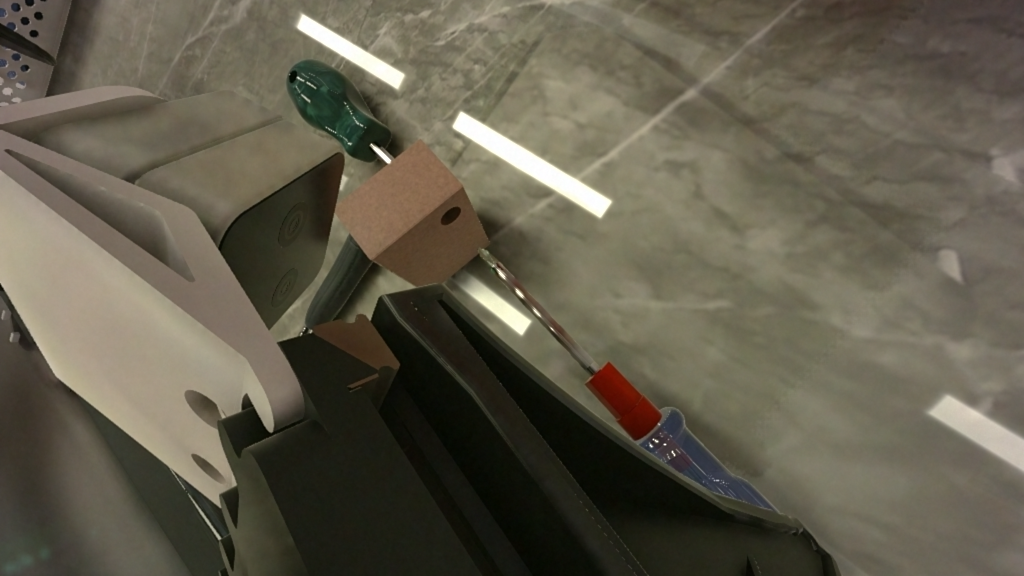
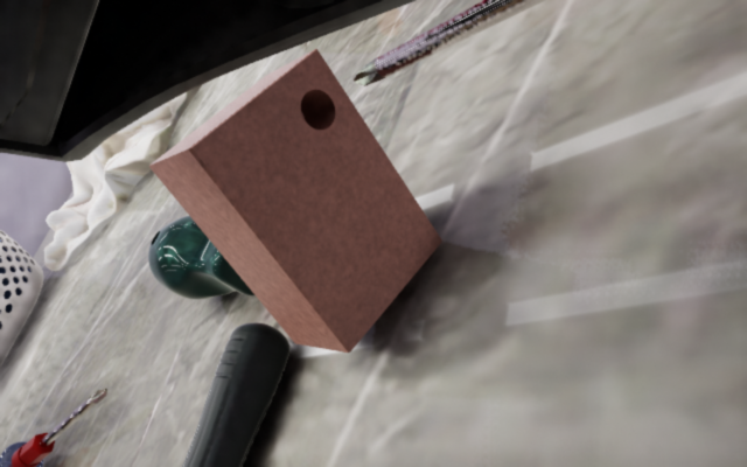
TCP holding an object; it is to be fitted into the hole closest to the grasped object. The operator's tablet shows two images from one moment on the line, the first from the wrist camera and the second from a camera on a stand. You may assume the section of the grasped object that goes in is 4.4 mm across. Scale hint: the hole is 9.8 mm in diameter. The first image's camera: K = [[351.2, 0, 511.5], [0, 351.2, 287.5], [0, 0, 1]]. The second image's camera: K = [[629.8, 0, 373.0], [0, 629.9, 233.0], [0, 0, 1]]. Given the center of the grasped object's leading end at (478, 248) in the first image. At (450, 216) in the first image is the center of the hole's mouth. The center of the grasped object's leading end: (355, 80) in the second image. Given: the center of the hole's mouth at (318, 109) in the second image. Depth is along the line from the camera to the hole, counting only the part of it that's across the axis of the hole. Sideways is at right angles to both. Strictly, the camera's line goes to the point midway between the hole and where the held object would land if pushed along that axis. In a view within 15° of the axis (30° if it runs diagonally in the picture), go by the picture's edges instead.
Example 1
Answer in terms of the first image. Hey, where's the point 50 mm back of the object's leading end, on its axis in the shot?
(574, 349)

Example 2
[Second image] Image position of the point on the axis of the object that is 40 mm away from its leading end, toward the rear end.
(495, 9)

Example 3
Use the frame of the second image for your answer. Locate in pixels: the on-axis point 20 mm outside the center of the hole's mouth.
(367, 90)

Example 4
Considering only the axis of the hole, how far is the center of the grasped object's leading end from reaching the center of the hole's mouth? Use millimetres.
19.0 mm

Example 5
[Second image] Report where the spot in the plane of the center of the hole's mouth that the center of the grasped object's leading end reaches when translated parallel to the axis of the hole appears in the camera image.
(309, 99)

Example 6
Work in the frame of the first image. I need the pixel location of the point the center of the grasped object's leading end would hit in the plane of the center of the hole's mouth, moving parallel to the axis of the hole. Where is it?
(447, 213)

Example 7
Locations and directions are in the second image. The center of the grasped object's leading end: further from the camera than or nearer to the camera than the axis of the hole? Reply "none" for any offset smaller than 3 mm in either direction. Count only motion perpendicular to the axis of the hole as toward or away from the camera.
none

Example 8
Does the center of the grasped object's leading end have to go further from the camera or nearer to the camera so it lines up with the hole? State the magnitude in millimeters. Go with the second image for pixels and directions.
further, 1.2 mm

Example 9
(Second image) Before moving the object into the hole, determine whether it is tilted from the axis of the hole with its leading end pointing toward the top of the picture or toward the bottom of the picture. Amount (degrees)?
down, 3 degrees

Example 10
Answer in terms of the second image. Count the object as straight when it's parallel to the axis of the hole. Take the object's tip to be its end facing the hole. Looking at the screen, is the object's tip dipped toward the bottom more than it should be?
Yes

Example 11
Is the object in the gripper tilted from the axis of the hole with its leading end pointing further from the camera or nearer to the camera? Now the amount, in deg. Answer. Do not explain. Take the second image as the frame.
nearer, 1 degree

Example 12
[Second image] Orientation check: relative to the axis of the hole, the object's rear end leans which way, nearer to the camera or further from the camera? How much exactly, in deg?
further, 1 degree

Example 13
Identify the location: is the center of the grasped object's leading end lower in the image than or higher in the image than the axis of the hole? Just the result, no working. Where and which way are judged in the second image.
higher
